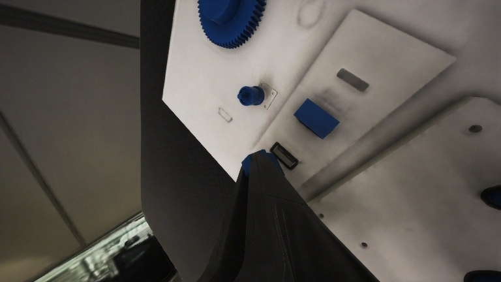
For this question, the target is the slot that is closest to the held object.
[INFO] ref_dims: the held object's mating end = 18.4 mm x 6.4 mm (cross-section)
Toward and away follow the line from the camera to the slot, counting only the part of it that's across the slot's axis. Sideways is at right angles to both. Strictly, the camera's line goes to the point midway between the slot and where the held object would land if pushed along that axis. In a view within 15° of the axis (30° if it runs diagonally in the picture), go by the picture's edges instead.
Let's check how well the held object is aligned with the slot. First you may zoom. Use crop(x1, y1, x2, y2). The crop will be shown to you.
crop(220, 120, 320, 220)
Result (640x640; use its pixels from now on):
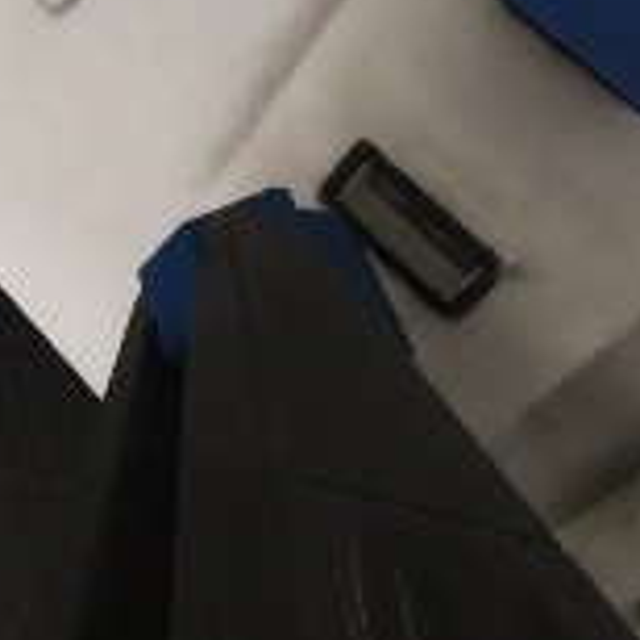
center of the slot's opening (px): (405, 232)
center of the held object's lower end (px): (361, 295)
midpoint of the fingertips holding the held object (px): (225, 264)
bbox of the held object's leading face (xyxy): [312, 212, 416, 384]
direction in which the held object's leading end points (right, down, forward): [0.78, 0.12, 0.61]
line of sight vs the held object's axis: 41°
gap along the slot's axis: 15.6 mm
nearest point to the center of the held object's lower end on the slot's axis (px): (353, 280)
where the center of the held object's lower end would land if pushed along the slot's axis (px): (412, 246)
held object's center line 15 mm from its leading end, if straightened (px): (298, 355)
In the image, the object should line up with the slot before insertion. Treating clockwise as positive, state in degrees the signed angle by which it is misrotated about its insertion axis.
+6°
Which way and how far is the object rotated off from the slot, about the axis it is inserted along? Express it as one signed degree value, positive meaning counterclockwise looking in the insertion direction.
-6°
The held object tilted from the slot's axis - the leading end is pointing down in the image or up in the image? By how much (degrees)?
28° down
